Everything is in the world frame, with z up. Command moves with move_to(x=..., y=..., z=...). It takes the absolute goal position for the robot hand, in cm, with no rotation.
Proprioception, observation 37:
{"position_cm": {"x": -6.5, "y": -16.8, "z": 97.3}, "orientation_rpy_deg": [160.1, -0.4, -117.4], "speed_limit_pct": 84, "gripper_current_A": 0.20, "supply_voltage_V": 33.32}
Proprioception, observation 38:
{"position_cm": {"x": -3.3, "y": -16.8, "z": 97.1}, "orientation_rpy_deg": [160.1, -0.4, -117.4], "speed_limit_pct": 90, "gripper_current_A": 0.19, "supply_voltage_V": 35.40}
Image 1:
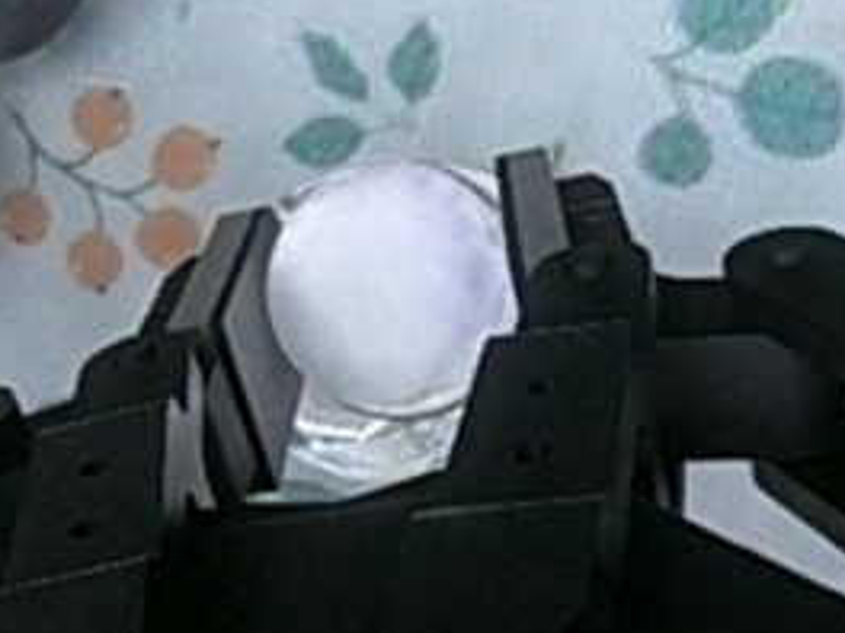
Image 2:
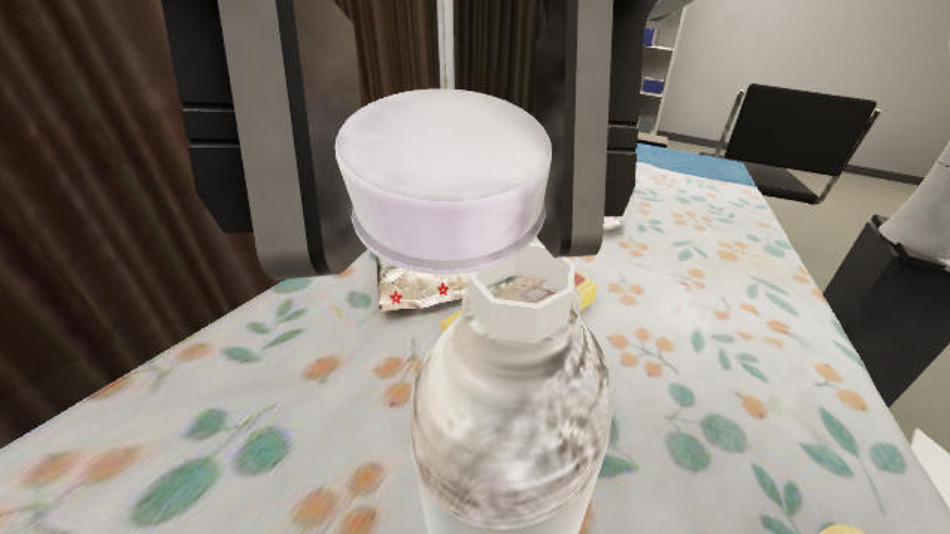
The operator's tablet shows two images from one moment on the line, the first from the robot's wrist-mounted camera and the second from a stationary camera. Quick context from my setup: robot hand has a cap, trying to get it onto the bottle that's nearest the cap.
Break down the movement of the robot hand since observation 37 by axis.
{"x": 3.2, "y": 0.0, "z": -0.2}
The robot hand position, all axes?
{"x": -3.3, "y": -16.8, "z": 97.1}
